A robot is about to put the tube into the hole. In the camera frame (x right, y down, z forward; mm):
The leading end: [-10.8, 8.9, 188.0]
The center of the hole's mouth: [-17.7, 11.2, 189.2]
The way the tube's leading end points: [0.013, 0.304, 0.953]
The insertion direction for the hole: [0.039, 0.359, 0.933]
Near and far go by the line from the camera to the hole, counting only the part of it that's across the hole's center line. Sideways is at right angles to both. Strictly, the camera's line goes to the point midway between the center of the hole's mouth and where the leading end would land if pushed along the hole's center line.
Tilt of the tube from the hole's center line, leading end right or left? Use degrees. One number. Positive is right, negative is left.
0
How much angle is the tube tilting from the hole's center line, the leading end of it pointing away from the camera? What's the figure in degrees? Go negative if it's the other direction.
+4
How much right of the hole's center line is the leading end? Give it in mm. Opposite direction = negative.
+7.2
